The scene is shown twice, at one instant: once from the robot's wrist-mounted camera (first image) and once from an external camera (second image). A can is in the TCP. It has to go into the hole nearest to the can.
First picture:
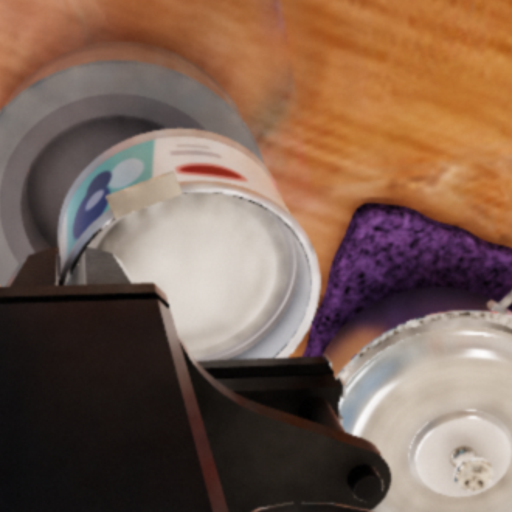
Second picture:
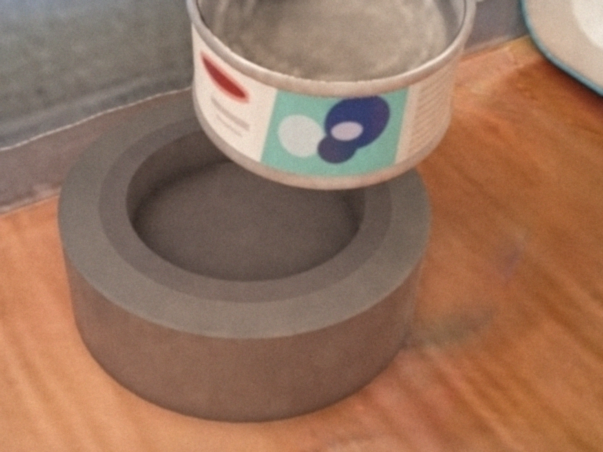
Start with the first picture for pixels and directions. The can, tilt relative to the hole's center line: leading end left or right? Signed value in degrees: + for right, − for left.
-5

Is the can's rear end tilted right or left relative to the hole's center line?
Right

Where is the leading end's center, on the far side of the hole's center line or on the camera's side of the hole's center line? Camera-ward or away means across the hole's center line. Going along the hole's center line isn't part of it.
Camera's side

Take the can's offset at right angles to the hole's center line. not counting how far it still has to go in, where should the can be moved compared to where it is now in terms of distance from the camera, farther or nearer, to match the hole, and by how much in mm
farther, 9.5 mm

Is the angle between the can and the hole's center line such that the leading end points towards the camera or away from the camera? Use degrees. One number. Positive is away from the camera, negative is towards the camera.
-7

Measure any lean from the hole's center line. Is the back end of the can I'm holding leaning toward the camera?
No.
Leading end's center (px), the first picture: (171, 230)
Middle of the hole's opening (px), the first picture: (118, 209)
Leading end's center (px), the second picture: (322, 93)
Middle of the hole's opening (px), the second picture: (246, 195)
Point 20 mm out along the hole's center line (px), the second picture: (247, 139)
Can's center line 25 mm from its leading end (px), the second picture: (329, 14)
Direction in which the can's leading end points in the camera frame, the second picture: [-0.04, 0.62, 0.78]
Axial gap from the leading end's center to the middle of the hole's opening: 3.76 cm
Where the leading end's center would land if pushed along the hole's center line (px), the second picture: (313, 204)
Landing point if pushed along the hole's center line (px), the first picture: (166, 182)
